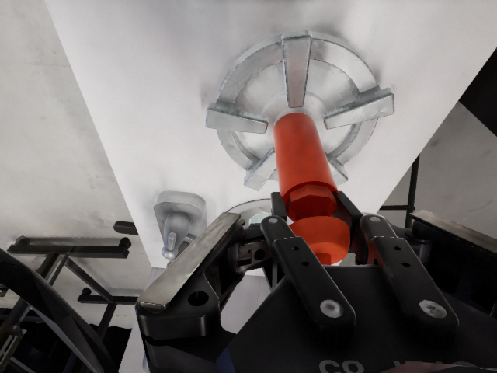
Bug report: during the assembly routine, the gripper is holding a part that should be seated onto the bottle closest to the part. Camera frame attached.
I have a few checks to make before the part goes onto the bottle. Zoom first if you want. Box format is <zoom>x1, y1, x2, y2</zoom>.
<zoom>260, 170, 380, 290</zoom>
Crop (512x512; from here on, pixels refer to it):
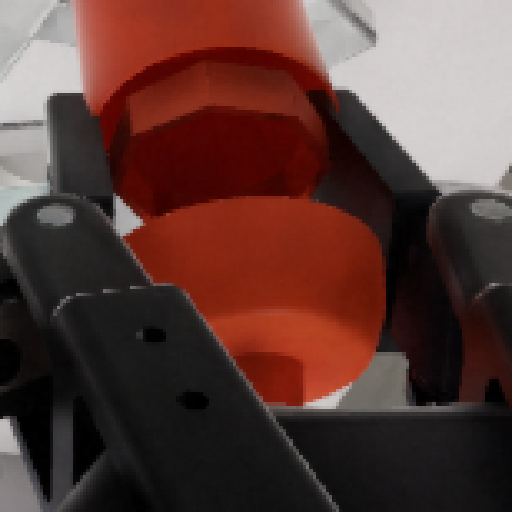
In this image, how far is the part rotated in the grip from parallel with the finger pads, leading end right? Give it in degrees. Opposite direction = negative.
1
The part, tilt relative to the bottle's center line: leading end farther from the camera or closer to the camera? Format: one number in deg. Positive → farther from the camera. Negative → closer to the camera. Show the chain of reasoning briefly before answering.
If it were straight, the part would be seen about 57° from end-on
It's seen about 61° from end-on
Its rear end leans 61 - 57 = 4° farther from the camera, so its leading end points closer to the camera
=> -4
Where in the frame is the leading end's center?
(234,272)
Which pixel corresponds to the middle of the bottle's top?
(219,176)
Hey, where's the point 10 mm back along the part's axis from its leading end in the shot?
(246,346)
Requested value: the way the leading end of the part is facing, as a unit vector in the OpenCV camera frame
[0.02, -0.77, 0.64]
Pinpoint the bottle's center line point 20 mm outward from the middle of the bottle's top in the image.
(239,304)
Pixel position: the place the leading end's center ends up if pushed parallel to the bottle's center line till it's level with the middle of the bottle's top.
(219,175)
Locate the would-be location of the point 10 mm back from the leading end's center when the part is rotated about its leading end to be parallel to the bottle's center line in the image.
(245,344)
